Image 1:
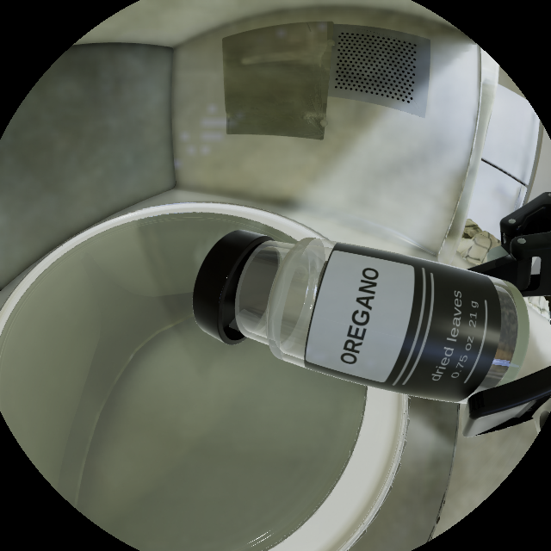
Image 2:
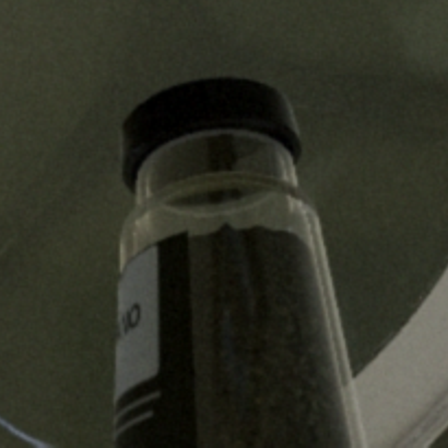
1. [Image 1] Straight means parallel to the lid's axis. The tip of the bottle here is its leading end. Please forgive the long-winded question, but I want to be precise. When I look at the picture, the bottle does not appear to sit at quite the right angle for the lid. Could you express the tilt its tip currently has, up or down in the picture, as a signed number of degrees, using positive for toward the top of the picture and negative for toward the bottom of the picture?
-5°
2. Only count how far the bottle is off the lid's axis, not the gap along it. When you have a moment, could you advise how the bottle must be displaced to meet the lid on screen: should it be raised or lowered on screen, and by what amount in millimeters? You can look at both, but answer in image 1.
Lowered, 2.4 mm
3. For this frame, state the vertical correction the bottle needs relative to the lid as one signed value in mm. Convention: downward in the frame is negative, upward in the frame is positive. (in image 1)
-2.4 mm
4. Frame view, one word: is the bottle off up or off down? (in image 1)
up
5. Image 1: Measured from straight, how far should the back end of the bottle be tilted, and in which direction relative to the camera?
5°, away from the camera
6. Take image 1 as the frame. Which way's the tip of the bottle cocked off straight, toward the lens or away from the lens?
Away
